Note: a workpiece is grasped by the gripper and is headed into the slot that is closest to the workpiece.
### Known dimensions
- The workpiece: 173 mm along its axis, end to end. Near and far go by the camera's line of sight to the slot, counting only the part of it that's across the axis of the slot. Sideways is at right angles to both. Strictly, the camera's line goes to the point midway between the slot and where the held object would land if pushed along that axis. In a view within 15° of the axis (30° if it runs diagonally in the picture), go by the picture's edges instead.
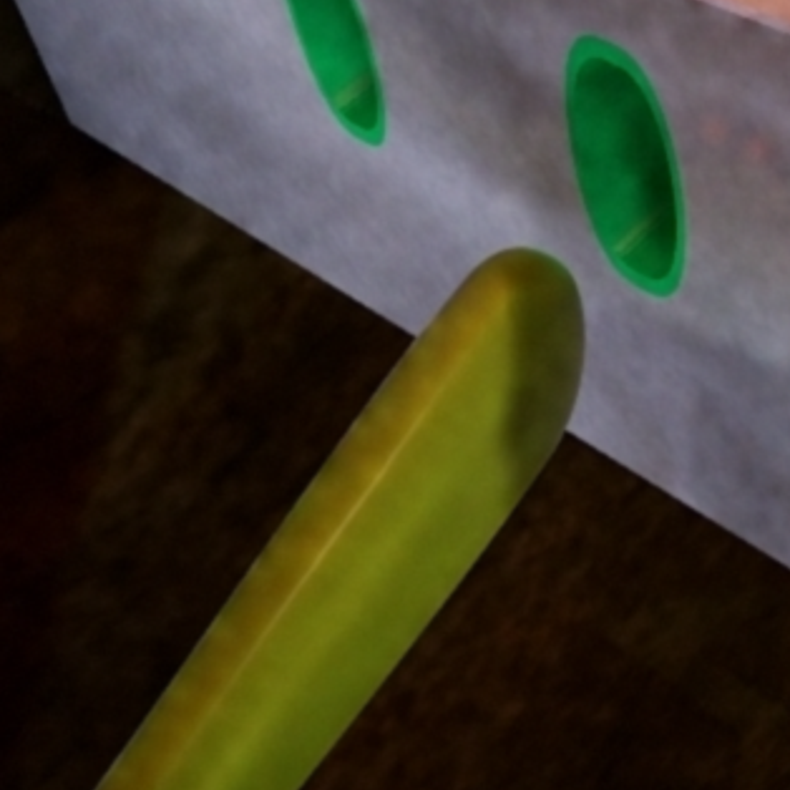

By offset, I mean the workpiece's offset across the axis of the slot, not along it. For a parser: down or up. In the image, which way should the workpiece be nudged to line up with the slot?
up
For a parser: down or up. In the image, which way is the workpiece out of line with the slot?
down
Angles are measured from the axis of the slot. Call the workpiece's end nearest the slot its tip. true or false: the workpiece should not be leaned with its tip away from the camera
true
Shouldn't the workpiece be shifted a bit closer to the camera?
Yes
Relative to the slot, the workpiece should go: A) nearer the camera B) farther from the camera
A
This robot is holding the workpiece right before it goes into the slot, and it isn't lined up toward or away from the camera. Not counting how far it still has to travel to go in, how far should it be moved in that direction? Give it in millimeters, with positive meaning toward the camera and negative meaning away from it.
+6 mm
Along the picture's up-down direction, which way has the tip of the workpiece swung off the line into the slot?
Upward
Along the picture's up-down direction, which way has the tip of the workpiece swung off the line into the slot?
Upward
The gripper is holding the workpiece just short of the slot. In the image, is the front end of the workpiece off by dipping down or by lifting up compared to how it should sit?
up
